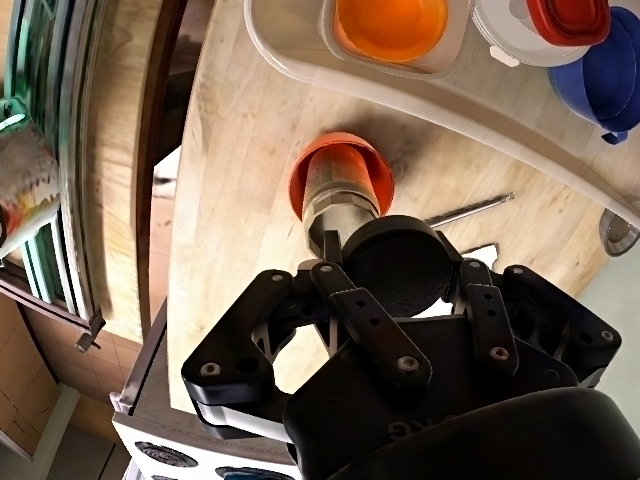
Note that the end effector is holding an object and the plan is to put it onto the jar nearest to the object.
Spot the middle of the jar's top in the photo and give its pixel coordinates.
(344, 237)
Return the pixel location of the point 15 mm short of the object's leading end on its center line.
(398, 281)
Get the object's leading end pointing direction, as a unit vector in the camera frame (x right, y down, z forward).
[0.00, -0.48, 0.88]
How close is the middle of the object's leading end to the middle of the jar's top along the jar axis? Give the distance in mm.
31.7 mm
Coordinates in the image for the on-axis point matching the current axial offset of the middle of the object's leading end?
(348, 274)
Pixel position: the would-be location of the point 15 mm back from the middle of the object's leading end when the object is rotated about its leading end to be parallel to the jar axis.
(397, 283)
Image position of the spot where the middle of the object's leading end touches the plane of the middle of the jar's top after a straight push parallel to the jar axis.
(380, 226)
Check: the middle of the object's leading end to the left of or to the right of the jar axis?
Right
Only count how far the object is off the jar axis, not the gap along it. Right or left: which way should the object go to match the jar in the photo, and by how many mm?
Left, 20.7 mm
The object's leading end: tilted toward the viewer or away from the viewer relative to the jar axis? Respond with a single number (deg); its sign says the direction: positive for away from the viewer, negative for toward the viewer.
4
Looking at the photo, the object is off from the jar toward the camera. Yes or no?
Yes
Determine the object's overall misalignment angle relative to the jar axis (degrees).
4 degrees
